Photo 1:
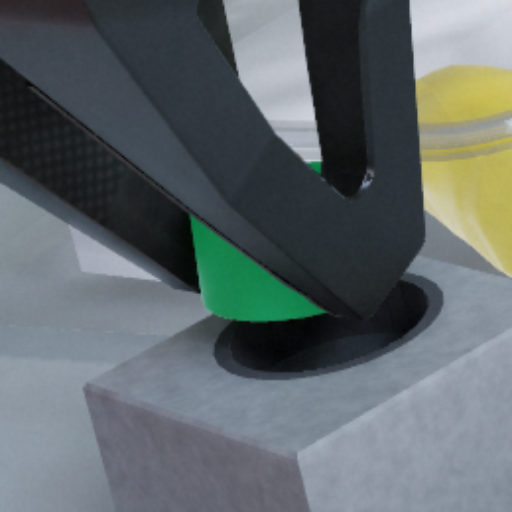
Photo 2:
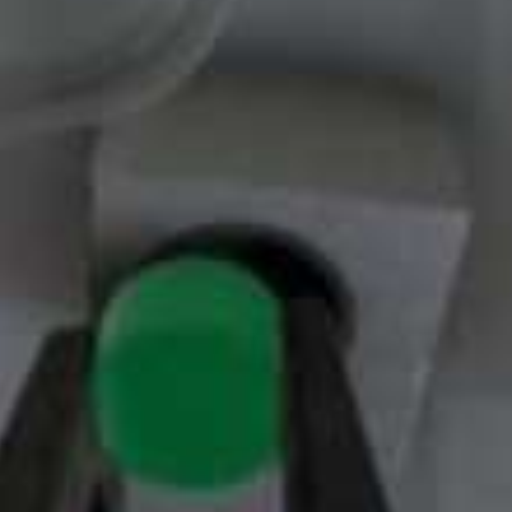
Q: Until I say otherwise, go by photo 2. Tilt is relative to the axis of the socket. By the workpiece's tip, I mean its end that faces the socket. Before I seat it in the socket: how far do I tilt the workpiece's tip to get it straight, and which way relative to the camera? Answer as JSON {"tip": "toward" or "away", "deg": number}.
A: {"tip": "toward", "deg": 7}
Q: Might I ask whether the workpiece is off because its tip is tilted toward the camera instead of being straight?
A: No
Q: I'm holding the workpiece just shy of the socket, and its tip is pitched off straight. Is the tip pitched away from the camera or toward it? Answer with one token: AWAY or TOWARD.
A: AWAY
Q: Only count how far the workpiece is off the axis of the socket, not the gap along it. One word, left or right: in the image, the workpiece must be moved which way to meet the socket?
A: right
